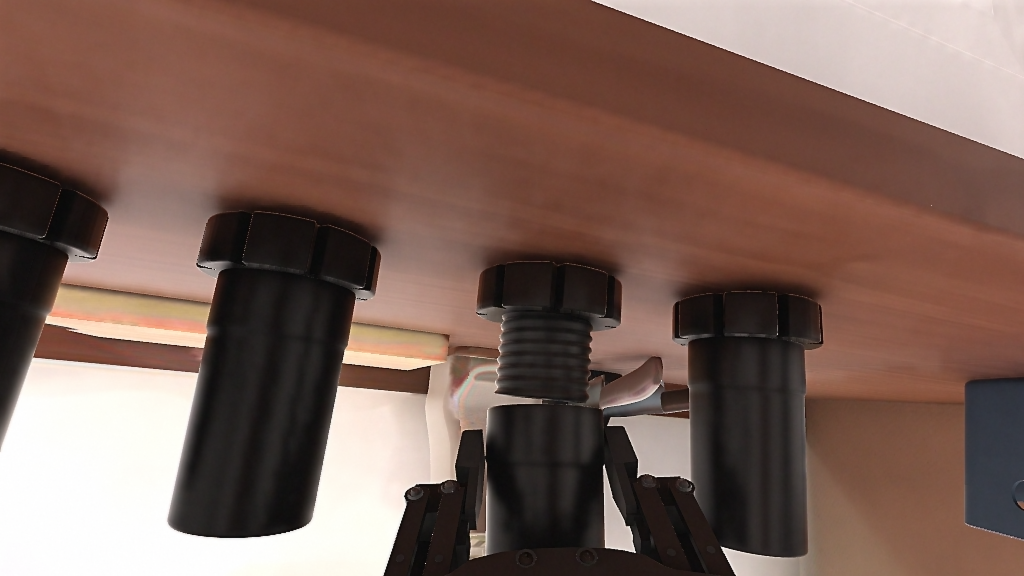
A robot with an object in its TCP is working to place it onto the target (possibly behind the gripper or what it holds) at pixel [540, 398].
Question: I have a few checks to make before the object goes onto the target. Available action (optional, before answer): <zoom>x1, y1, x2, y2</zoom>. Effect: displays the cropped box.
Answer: <zoom>450, 350, 650, 550</zoom>
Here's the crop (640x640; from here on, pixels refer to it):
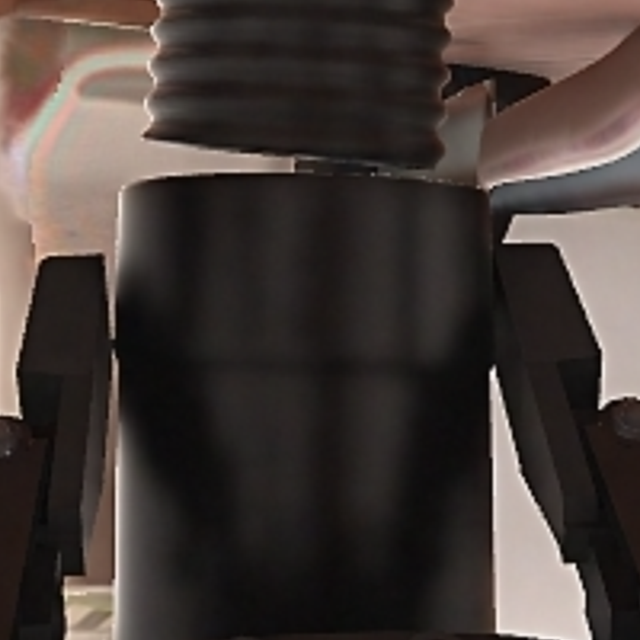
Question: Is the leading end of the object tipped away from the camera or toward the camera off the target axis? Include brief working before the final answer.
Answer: If it were straight, the object would be seen about 90° from end-on
It's seen about 85° from end-on
Its back end leans 90 - 85 = 5° toward the camera, so its leading end points away from the camera
So: Away
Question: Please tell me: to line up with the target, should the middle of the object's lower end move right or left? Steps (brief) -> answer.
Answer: Leading end at (302, 191), target at (288, 156)
Gap along the axis ≈ 3.8 mm
Pushed straight on, it lands at (305, 158)
Its miss has a component of 17.1 px right
Scale that way ≈ 8.53 px/mm
Offset = 17.1 / 8.53 = 2.0 mm
So: Left
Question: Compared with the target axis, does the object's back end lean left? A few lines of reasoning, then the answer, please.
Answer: Leading end at (302, 191)
30 mm back along its center line: (303, 468)
If it were straight, that would be at (282, 463)
The difference has a component of 20.8 px right
At about 8.96 px/mm, that's 20.8 / 8.96 = 2.3 mm
Its back end leans asin(2.3 / 30) = 4° that way, so its leading end points left
So: No
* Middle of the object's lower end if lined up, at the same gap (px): (285, 189)
